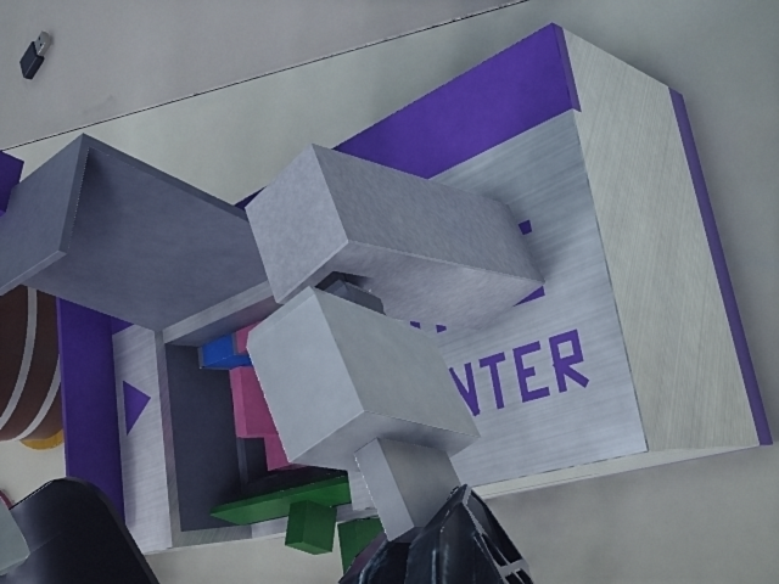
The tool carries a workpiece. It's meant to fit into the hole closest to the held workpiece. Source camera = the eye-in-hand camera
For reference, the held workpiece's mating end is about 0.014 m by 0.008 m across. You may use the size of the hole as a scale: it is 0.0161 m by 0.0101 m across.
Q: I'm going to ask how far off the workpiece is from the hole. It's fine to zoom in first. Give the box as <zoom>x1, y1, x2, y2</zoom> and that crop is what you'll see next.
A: <zoom>150, 160, 550, 560</zoom>
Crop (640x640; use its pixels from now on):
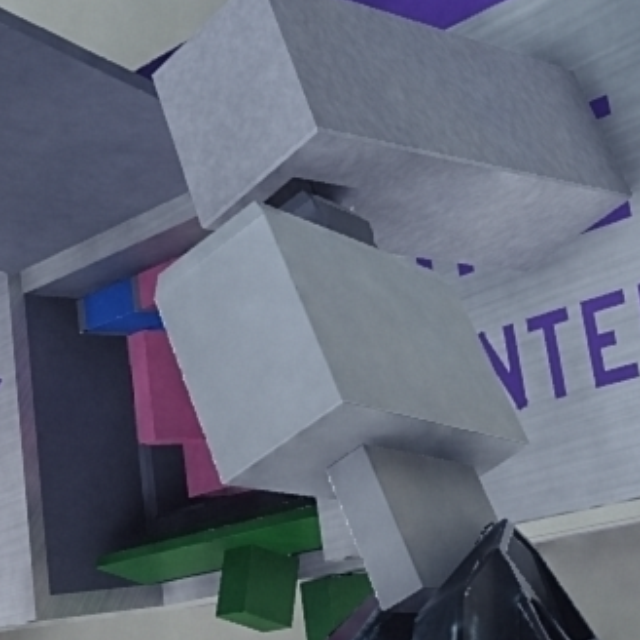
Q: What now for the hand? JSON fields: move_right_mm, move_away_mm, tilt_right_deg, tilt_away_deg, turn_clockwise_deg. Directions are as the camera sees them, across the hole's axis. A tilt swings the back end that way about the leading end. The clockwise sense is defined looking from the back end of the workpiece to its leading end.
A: {"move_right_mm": 0.1, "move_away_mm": 5.7, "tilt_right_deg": -3, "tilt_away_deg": 3, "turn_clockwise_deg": -11}
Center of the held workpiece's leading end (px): (312, 208)
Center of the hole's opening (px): (310, 203)
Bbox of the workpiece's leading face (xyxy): [267, 184, 354, 231]
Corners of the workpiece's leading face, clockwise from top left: (267, 211), (303, 184), (354, 206), (320, 231)
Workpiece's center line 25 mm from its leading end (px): (379, 362)
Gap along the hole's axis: 3.7 mm
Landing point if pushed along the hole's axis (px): (303, 186)
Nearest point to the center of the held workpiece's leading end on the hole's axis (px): (318, 225)
